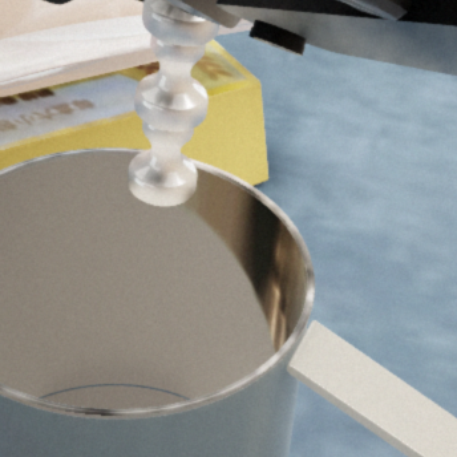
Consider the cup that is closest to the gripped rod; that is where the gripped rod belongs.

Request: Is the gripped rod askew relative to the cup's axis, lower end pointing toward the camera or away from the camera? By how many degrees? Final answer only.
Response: 0 degrees
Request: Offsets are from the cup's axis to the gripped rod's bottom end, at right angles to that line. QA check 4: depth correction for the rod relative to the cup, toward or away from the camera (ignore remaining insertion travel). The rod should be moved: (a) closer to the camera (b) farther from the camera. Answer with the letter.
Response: a
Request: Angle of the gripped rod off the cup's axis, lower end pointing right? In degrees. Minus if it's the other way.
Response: -1
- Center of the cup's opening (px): (126, 262)
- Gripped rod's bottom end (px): (161, 187)
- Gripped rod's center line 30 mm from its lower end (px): (178, 39)
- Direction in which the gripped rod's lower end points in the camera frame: [-0.26, 0.74, 0.63]
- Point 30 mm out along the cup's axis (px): (133, 120)
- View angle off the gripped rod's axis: 50 degrees
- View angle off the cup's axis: 46 degrees
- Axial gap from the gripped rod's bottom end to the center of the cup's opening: 0.9 cm
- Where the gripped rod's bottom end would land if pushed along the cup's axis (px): (158, 226)
